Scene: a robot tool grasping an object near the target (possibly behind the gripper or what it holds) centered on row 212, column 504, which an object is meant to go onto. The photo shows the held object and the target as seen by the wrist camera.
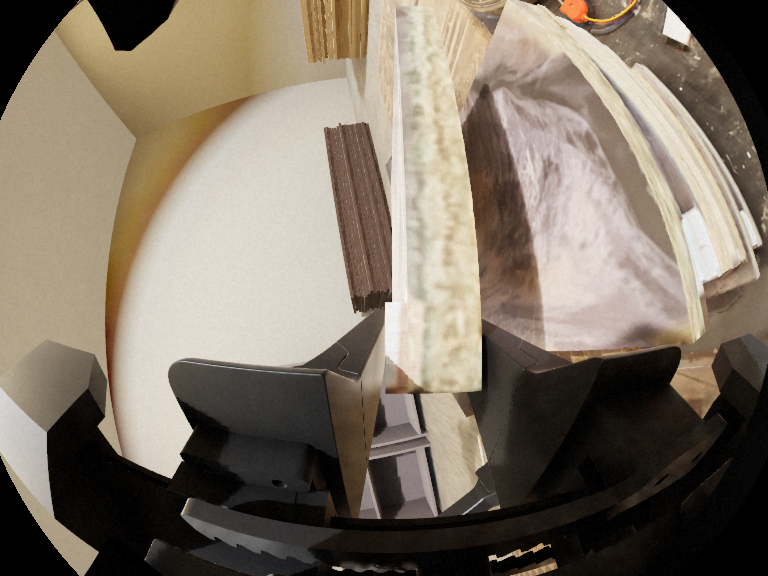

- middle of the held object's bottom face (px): [424, 220]
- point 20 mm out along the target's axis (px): [478, 215]
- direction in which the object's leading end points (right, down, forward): [1.00, 0.00, -0.01]
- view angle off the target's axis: 58°
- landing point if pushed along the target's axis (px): [488, 212]
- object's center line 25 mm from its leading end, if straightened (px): [389, 225]

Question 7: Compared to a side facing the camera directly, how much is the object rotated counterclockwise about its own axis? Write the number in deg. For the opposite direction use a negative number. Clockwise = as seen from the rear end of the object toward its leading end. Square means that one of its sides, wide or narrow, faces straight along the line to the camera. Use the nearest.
23

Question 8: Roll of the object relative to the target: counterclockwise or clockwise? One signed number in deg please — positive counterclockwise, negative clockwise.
-1

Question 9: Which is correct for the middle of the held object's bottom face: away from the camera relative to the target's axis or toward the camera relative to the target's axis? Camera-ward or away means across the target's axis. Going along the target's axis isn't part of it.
away

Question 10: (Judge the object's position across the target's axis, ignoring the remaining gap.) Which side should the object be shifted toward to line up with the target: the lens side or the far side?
the lens side

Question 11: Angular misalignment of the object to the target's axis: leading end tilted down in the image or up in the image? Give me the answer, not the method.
down

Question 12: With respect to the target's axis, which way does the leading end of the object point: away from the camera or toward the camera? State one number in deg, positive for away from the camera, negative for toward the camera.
-9

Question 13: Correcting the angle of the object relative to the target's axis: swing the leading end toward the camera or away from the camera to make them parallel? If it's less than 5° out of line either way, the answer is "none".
away
